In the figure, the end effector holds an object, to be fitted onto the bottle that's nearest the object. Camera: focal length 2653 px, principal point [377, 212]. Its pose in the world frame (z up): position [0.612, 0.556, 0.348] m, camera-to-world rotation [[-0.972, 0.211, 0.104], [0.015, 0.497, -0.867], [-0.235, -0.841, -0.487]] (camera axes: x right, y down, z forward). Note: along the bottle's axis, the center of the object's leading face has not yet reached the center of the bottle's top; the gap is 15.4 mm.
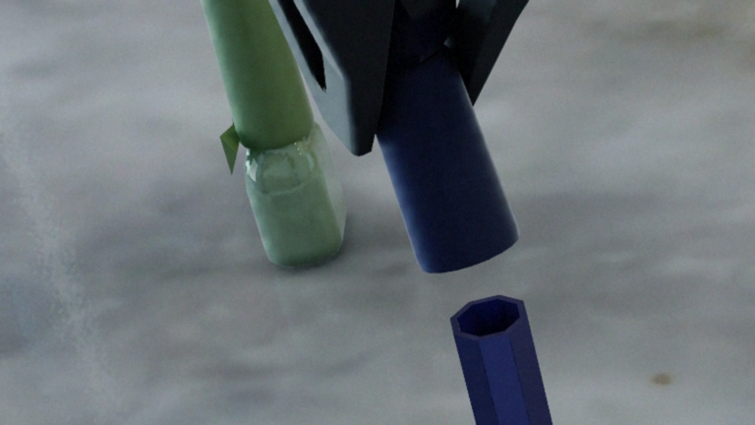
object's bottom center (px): [469, 250]
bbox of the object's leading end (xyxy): [420, 228, 520, 273]

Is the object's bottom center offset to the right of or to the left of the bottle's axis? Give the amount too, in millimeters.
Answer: 0 mm

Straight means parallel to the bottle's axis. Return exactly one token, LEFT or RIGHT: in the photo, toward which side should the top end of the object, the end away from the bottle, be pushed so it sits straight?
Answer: RIGHT

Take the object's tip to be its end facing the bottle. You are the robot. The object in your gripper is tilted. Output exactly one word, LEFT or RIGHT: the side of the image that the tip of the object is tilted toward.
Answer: RIGHT

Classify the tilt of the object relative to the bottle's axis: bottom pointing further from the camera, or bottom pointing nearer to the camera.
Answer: nearer

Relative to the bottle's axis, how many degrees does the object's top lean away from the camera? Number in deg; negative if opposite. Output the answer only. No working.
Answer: +13.7
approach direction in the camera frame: [0.23, 0.84, 0.49]
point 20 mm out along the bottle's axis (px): [465, 231]
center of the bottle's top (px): [488, 317]
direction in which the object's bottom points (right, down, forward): [0.33, 0.91, 0.26]
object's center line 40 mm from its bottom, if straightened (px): [423, 71]
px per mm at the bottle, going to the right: 5.1

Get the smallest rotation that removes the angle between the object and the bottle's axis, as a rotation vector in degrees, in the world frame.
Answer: [-13, -6, 0]
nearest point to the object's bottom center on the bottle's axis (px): [471, 251]
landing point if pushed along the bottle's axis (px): [486, 316]

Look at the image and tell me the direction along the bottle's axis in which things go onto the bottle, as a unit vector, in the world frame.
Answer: [0.00, 0.00, -1.00]
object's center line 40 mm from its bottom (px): [402, 60]
